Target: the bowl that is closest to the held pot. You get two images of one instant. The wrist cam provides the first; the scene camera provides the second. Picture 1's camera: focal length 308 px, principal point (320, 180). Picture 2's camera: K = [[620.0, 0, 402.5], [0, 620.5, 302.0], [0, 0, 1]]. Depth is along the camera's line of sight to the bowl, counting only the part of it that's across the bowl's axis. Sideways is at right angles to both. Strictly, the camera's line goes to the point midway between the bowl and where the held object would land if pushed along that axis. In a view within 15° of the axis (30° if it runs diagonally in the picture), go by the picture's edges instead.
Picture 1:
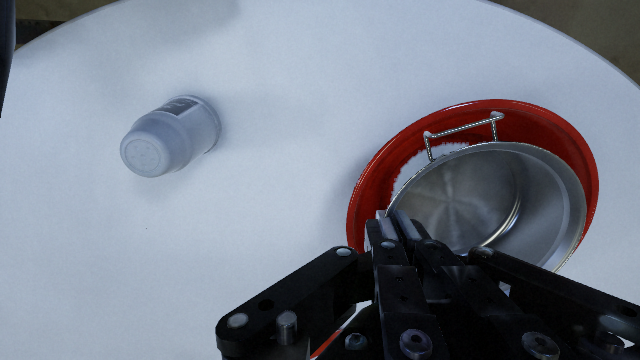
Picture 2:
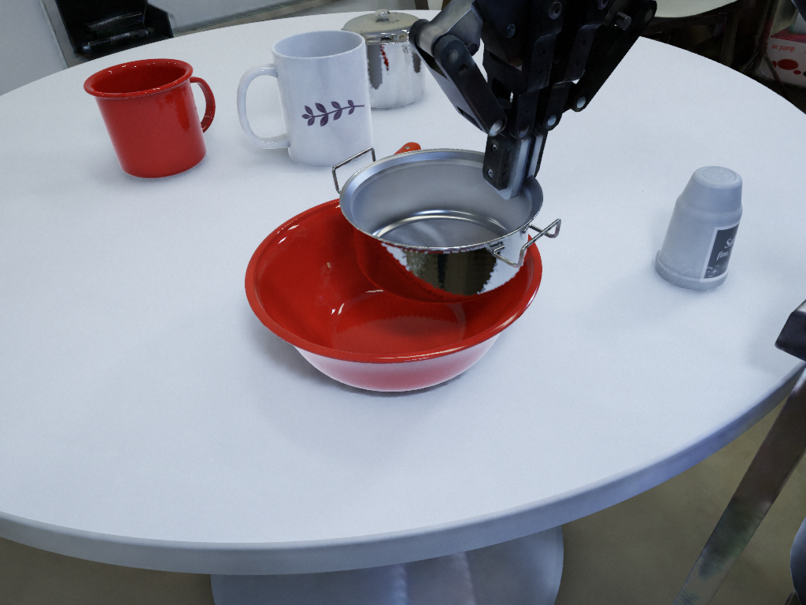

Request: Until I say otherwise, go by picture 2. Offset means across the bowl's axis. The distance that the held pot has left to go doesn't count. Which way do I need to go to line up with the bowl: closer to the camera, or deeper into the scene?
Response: Deeper into the scene.
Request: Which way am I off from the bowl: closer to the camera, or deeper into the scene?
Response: Closer to the camera.
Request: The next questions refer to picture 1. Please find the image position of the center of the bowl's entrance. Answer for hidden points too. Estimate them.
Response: (468, 224)
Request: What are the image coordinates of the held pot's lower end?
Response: (450, 201)
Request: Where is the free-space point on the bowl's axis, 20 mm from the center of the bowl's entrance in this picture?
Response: (483, 242)
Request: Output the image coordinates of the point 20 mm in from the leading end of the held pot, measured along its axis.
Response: (463, 217)
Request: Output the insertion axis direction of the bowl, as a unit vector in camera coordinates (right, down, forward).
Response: [0.00, -0.41, 0.91]
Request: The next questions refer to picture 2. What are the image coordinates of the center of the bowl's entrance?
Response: (392, 259)
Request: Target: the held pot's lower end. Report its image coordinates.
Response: (440, 257)
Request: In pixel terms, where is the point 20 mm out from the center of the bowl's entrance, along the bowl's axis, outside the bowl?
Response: (390, 228)
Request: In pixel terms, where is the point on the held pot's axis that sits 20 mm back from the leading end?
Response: (440, 225)
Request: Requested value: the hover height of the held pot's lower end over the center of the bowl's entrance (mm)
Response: 6
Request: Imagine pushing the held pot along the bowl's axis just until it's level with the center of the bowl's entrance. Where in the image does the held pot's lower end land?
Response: (440, 266)
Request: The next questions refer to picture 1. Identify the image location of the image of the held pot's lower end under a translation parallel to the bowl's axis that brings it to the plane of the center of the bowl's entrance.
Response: (446, 196)
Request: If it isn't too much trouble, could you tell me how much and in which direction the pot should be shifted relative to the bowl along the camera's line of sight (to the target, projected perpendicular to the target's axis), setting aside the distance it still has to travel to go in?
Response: 28 mm away from the camera
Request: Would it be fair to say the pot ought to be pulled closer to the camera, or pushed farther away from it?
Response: pushed
